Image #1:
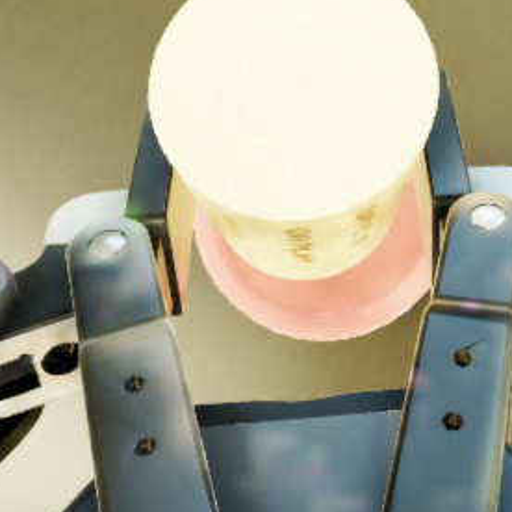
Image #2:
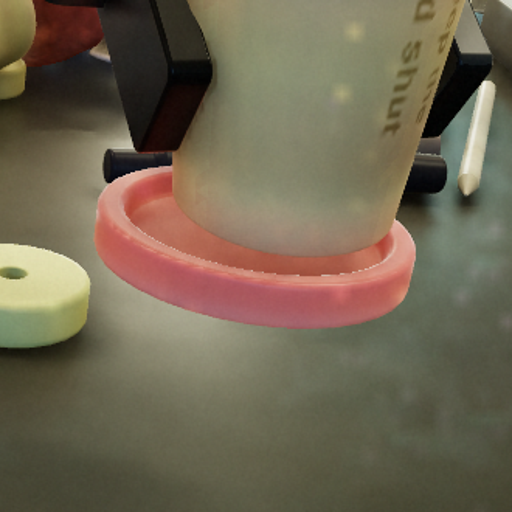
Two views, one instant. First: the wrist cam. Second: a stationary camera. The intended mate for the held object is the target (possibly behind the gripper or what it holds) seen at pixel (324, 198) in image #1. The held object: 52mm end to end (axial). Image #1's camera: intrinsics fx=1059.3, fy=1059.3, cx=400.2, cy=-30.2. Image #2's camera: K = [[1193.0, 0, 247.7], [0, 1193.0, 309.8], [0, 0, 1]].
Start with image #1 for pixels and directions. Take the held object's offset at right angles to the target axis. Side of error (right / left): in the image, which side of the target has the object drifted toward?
Left

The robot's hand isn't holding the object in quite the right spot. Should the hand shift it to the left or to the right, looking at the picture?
It should shift it to the right.

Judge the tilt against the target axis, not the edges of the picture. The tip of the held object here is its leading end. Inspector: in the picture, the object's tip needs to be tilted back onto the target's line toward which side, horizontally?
Right

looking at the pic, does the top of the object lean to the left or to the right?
right

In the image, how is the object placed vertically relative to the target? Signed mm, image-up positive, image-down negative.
+1.5 mm

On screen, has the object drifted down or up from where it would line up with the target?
Up

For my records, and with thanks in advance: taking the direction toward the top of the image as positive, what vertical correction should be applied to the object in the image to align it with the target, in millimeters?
-1.5 mm

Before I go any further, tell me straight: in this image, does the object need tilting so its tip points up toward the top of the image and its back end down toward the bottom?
Yes

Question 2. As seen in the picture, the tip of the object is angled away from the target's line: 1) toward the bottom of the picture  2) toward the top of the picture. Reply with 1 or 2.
1

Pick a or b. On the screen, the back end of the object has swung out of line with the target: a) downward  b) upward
b
